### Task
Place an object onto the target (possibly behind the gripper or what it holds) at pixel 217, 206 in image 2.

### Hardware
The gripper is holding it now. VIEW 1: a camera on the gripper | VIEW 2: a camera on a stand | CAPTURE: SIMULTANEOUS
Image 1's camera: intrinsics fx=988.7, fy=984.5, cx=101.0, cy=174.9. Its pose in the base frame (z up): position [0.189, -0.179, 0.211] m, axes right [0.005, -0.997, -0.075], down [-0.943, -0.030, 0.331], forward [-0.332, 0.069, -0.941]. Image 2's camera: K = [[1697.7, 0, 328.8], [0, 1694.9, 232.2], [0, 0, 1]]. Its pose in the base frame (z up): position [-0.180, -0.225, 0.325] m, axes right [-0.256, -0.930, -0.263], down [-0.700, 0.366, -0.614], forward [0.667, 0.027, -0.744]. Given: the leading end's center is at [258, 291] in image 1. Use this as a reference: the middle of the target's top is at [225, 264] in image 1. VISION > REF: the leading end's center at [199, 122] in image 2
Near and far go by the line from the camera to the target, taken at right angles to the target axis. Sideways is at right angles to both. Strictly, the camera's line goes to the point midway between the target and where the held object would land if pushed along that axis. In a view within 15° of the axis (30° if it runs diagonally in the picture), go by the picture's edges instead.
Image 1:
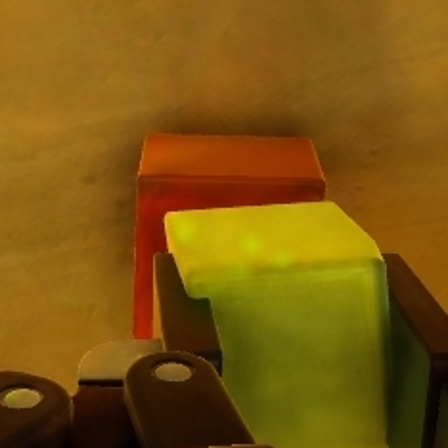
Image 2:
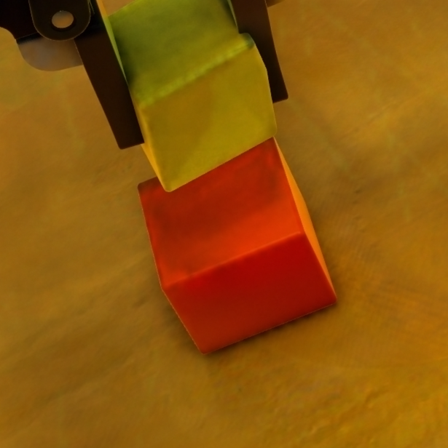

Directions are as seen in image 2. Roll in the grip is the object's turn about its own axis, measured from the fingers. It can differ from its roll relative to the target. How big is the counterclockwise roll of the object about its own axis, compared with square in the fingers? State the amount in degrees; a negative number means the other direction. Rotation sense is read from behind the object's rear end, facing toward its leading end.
9
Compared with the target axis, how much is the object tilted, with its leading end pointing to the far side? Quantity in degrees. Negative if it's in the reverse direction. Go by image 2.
-1
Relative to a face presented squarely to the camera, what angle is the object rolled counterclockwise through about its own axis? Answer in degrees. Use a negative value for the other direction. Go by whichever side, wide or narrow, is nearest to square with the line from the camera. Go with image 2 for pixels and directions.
3
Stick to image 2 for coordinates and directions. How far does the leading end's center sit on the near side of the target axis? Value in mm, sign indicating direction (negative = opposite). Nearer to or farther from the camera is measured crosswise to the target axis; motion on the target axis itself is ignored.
-5
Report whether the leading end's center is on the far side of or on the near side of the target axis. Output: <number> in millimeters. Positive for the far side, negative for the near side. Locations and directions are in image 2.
5
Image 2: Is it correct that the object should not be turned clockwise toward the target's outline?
No
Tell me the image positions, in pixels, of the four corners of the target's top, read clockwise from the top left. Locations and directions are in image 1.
[134, 174], [328, 180], [313, 350], [131, 342]
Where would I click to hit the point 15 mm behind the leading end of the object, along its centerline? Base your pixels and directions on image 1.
[265, 330]
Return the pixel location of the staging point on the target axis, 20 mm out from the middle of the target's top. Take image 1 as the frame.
[230, 310]
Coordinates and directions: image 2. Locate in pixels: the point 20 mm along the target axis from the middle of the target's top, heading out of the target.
[190, 153]
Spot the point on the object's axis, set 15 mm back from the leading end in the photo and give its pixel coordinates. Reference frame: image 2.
[178, 78]
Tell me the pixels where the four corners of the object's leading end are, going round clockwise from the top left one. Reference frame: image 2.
[121, 110], [229, 54], [281, 136], [167, 196]
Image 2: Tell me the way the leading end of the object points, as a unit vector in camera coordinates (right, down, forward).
[0.27, 0.63, 0.73]
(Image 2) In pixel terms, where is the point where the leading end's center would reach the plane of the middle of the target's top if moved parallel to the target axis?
[229, 184]
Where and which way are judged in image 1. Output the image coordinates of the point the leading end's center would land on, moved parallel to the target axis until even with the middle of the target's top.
[249, 240]
